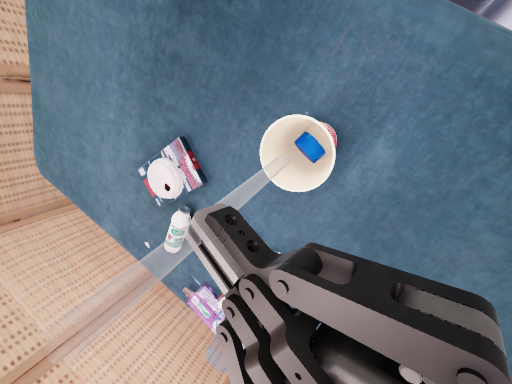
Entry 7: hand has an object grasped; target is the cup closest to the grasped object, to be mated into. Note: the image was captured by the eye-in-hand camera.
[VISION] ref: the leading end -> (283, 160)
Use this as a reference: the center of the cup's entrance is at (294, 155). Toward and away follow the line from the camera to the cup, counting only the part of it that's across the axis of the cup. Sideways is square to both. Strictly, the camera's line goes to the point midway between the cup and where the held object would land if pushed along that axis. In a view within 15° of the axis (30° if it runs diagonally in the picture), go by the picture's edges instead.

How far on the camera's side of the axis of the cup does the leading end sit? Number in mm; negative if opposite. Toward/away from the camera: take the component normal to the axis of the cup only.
-0.5
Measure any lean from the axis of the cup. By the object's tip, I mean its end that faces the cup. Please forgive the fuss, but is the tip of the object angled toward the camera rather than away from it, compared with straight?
Yes
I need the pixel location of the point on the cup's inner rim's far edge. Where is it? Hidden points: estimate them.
(266, 172)
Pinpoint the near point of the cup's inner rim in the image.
(327, 135)
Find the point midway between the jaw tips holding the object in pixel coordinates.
(212, 227)
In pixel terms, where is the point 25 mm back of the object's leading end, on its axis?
(273, 168)
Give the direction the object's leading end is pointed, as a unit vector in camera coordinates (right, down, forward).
[0.45, -0.40, 0.80]
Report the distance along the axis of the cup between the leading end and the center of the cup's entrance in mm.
Unclear from this far: probably 25 to 50 mm. A closer look would help.
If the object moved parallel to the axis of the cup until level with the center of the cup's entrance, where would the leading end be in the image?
(293, 154)
